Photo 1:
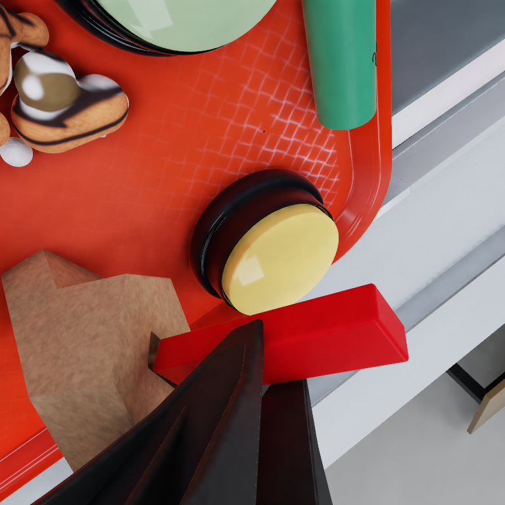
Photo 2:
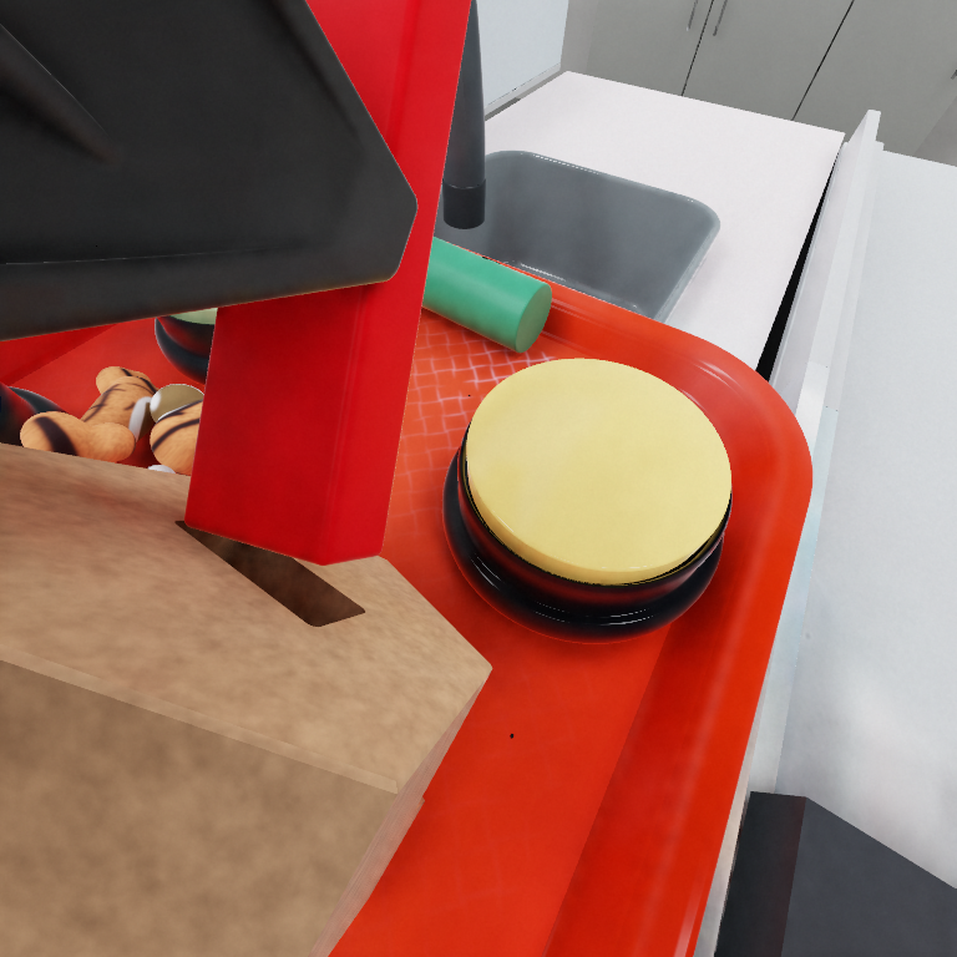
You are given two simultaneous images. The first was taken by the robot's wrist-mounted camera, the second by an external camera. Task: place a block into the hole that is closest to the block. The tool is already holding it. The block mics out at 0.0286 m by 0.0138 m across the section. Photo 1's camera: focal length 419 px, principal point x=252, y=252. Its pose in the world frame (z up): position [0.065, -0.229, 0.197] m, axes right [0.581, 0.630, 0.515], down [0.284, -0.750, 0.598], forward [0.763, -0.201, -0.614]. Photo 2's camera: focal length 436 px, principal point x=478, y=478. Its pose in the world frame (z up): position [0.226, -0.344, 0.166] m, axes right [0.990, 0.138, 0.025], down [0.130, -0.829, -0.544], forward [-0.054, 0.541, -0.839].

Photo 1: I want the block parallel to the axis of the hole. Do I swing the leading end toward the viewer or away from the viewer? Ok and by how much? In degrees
toward, 20°
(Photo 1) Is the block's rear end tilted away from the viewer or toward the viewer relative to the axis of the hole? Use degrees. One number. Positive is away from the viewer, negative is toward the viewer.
-20
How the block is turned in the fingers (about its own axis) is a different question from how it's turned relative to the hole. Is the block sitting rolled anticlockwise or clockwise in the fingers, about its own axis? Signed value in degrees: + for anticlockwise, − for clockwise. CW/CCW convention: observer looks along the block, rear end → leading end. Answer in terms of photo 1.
10
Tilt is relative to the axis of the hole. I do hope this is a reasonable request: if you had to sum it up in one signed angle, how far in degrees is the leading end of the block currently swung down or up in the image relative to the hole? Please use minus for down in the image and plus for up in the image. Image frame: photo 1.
-2°
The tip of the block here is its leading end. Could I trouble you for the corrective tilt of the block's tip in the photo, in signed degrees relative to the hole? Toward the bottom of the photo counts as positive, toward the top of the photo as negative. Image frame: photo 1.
-2°
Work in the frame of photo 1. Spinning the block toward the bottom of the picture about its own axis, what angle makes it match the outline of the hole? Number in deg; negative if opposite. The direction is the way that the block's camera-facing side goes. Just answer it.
6
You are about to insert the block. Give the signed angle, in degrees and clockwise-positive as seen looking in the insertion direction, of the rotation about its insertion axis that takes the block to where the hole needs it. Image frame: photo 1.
-6°
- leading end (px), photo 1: x=178, y=368
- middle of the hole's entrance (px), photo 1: x=165, y=362
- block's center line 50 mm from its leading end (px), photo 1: x=282, y=346
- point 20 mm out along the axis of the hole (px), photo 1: x=210, y=354
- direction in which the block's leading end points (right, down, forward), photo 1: [-0.83, 0.29, 0.48]
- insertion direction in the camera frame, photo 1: [-0.96, 0.21, 0.17]
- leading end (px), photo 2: x=283, y=542
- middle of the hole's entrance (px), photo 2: x=274, y=568
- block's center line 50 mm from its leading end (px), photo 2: x=334, y=224
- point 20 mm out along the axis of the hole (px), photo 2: x=334, y=461
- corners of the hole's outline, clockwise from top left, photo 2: x=170, y=519, x=245, y=524, x=368, y=612, x=313, y=628
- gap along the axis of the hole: 5.5 mm
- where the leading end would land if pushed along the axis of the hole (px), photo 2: x=265, y=573
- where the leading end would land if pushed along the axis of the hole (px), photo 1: x=166, y=370
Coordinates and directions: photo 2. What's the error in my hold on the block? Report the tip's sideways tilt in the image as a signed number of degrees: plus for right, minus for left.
19°
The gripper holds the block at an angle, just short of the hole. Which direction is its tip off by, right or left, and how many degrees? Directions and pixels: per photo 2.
Right, 19 degrees
